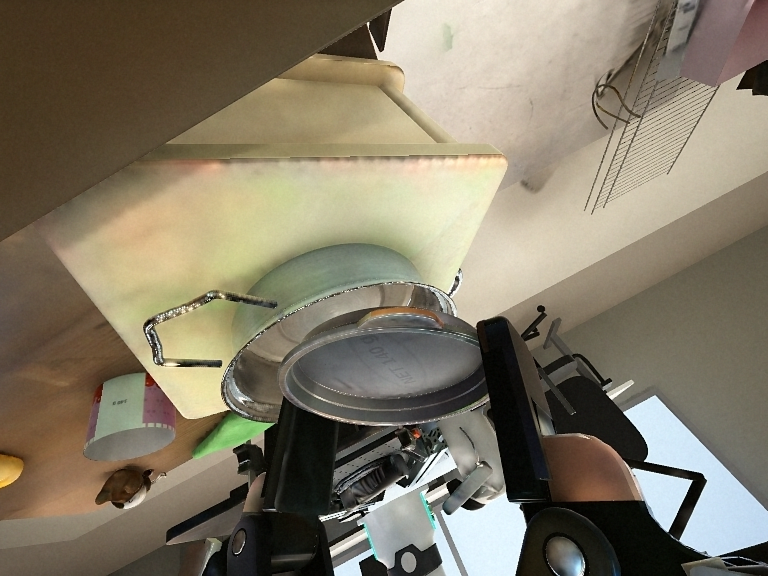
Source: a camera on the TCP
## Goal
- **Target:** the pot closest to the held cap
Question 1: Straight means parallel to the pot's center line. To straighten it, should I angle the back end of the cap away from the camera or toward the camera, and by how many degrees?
Away from the camera, 5.0 degrees
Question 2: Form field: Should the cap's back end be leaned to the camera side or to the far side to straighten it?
The back end should be leaned 5.0° to the far side.
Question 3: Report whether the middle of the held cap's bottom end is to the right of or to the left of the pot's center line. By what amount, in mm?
right, 13.2 mm
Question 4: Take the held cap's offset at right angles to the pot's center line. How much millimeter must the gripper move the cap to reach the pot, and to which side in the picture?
13.2 mm to the left
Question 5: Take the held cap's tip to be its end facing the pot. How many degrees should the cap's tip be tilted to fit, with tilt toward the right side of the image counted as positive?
-20.3°
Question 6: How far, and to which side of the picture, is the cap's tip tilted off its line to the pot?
20.3° to the right
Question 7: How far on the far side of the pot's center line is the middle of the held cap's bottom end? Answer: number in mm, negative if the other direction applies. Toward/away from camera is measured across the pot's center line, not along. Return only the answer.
-30.6
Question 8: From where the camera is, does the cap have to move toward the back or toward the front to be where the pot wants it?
back
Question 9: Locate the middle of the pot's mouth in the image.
(353, 364)
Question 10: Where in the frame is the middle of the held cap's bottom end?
(391, 361)
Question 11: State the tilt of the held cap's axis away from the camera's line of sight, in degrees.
62.2 degrees
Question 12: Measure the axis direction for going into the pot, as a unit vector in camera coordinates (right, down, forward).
[-0.38, -0.72, 0.58]
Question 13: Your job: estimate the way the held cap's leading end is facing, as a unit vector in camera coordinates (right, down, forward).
[-0.02, -0.75, 0.66]
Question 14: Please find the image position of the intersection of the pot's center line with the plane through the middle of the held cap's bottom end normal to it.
(368, 406)
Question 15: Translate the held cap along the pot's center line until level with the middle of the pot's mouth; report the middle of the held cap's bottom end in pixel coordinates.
(370, 315)
